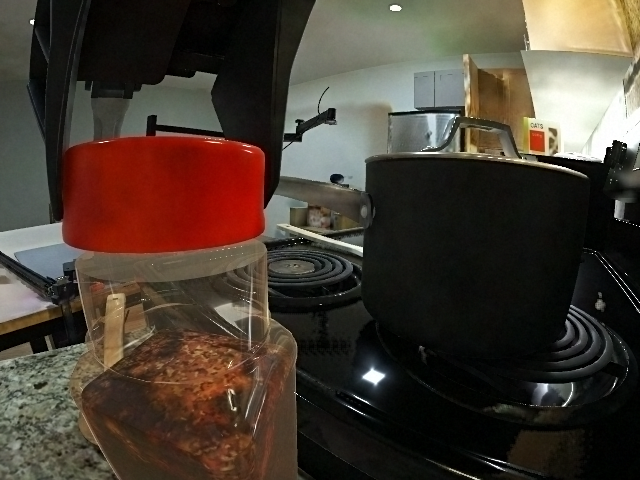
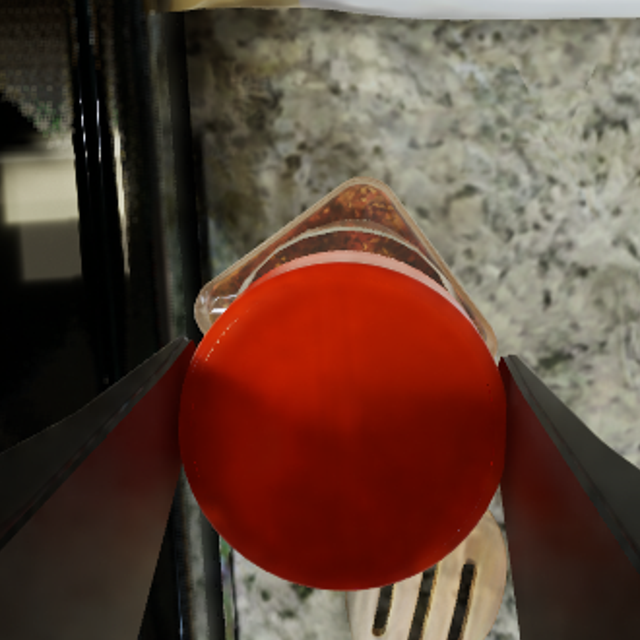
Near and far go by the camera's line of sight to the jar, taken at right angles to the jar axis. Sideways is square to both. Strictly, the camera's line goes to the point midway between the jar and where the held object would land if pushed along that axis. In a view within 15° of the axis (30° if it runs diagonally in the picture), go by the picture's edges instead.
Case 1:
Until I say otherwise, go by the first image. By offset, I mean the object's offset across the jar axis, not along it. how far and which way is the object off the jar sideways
1.4 mm left
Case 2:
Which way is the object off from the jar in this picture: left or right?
left
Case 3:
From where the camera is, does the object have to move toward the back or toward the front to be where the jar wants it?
front
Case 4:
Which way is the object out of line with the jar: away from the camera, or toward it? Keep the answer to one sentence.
It is out of line away from the camera.
